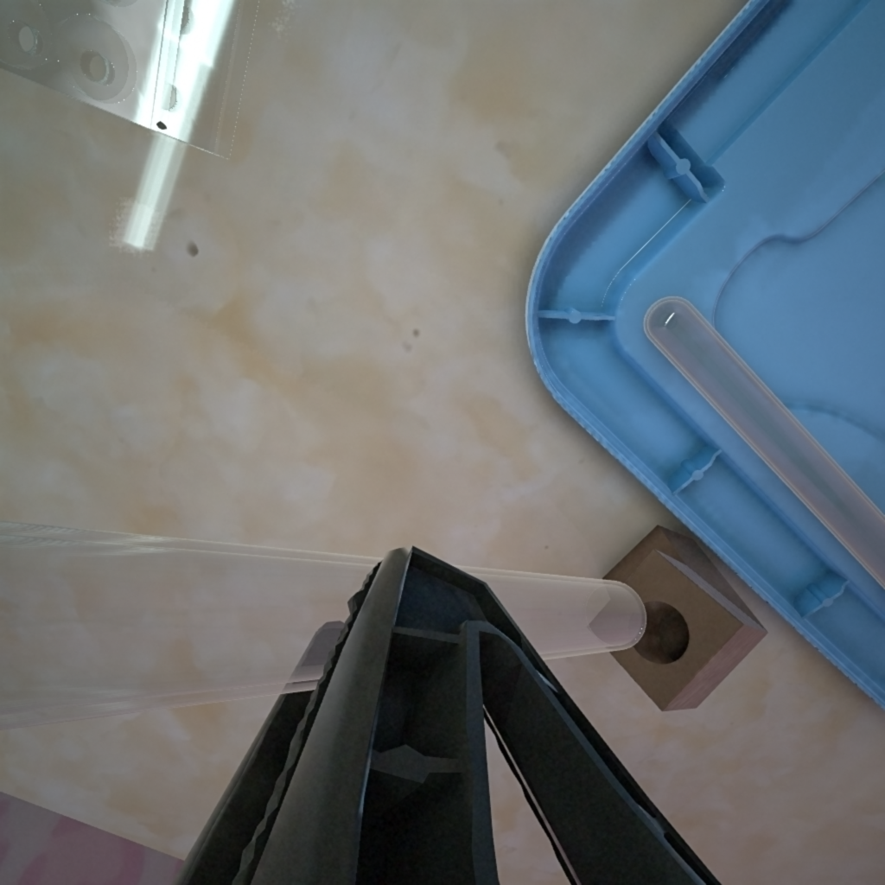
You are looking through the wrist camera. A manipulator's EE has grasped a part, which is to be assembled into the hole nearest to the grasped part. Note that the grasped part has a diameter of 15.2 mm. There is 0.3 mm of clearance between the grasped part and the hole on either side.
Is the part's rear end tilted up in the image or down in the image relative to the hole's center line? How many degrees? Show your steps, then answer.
Leading end at [613, 614]
50 mm back along its center line: [485, 615]
If it were straight, that would be at [484, 584]
The difference has a component of 30.5 px down in the image
At about 6.48 px/mm, that's 30.5 / 6.48 = 4.7 mm
Its rear end leans asin(4.7 / 50) = 5° that way, so its leading end points up in the image
Answer: down, 5°
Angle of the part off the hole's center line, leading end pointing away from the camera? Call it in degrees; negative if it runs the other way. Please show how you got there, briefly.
If it were straight, the part would be seen about 24° from end-on
It's seen about 23° from end-on
Its rear end leans 24 - 23 = 1° towards the camera, so its leading end points away from the camera
Answer: 1
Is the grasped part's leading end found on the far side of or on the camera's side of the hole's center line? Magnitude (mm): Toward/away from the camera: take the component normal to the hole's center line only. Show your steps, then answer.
Leading end at [613, 614], hole at [657, 631]
Gap along the axis ≈ 28.0 mm
Pushed straight in, it lands at [656, 624]
Its miss has a component of 1.5 px away from the camera
Scale that way ≈ 3.9 px/mm
Offset = 1.5 / 3.9 = 0.4 mm
Answer: far side, 0.4 mm
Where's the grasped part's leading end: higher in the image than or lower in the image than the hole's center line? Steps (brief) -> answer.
Leading end at [613, 614], hole at [657, 631]
Gap along the axis ≈ 28.0 mm
Pushed straight in, it lands at [656, 624]
Its miss has a component of 6.9 px up in the image
Scale that way ≈ 3.89 px/mm
Offset = 6.9 / 3.89 = 1.8 mm
Answer: higher
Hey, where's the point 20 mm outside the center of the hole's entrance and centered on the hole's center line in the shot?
[627, 625]
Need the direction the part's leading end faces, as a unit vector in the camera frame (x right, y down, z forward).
[0.65, 0.24, 0.72]
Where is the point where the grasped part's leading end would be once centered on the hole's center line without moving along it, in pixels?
[613, 622]
